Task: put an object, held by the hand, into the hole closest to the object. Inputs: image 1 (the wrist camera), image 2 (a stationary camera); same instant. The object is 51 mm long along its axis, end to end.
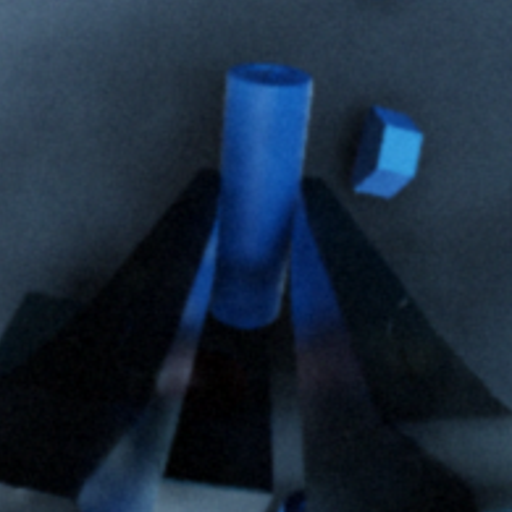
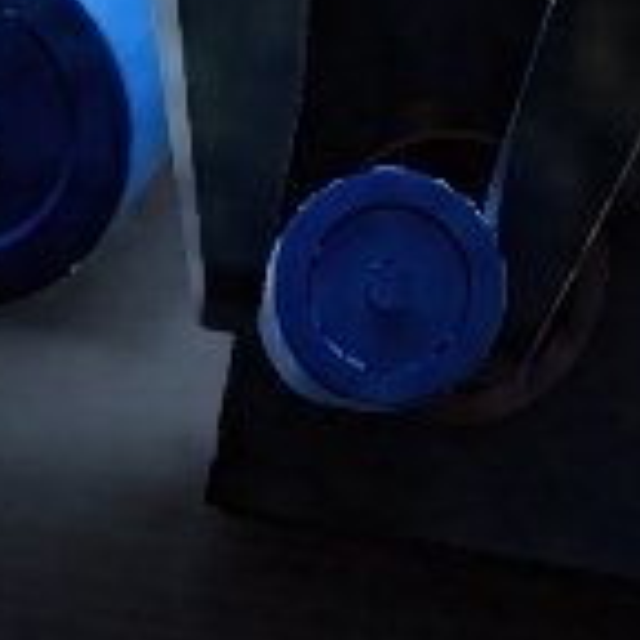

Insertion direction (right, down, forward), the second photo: [0.03, -0.03, 1.00]
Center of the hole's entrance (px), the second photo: (448, 263)
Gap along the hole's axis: 17.2 mm
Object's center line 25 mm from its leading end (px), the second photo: (373, 299)
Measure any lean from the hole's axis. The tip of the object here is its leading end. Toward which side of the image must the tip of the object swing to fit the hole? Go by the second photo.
Right
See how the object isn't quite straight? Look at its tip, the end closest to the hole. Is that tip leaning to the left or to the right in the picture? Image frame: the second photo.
Left
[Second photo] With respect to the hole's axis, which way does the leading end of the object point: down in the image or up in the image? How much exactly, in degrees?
1° down
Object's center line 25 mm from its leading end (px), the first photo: (256, 205)
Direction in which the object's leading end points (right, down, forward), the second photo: [-0.04, -0.02, 1.00]
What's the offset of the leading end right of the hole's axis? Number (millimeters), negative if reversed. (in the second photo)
-6.0
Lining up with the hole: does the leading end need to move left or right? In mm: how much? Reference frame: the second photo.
6.0 mm right
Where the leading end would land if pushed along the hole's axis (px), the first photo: (229, 368)
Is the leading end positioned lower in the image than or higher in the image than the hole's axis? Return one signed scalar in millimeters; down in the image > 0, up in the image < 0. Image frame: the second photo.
+3.5
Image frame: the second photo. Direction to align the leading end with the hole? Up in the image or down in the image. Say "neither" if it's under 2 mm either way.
Up
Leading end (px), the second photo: (359, 308)
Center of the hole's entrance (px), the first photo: (204, 379)
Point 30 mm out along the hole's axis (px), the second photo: (439, 255)
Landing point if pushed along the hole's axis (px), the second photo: (367, 310)
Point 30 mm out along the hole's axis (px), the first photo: (227, 268)
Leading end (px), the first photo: (243, 309)
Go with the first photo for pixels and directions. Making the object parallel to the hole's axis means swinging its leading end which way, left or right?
Left
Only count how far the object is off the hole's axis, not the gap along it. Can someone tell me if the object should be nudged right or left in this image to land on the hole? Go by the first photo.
It should be nudged left.
